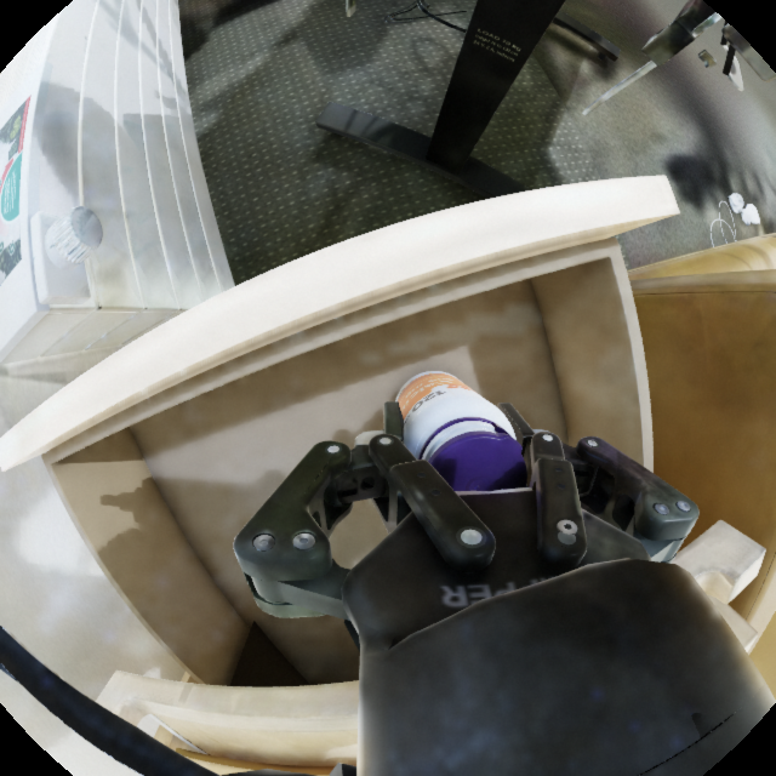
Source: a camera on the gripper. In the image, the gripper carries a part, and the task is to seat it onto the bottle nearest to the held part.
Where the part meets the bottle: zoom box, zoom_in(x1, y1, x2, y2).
zoom_in(390, 370, 560, 540)
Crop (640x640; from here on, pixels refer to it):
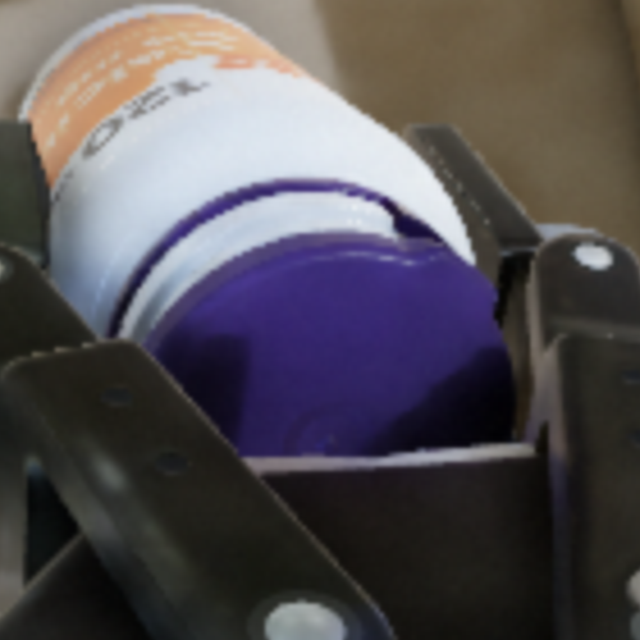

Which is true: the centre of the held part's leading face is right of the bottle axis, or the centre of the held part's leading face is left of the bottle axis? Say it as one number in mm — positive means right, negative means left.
0

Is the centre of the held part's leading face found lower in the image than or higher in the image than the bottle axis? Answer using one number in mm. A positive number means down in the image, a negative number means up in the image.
1

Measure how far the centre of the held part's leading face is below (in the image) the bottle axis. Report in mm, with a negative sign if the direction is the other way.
1

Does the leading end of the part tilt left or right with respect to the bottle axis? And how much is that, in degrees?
1° left

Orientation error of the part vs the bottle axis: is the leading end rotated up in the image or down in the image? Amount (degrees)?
0°

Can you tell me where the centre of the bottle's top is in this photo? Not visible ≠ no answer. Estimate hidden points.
(313, 401)

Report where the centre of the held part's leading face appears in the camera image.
(319, 418)

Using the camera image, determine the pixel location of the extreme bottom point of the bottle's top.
(297, 556)

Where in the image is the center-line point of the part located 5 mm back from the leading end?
(333, 441)

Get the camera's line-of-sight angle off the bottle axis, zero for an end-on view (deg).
30

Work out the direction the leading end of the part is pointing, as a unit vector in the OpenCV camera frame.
[-0.04, -0.17, 0.98]

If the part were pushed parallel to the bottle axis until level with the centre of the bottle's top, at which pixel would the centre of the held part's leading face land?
(311, 406)

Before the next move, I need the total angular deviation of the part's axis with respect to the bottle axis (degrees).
1
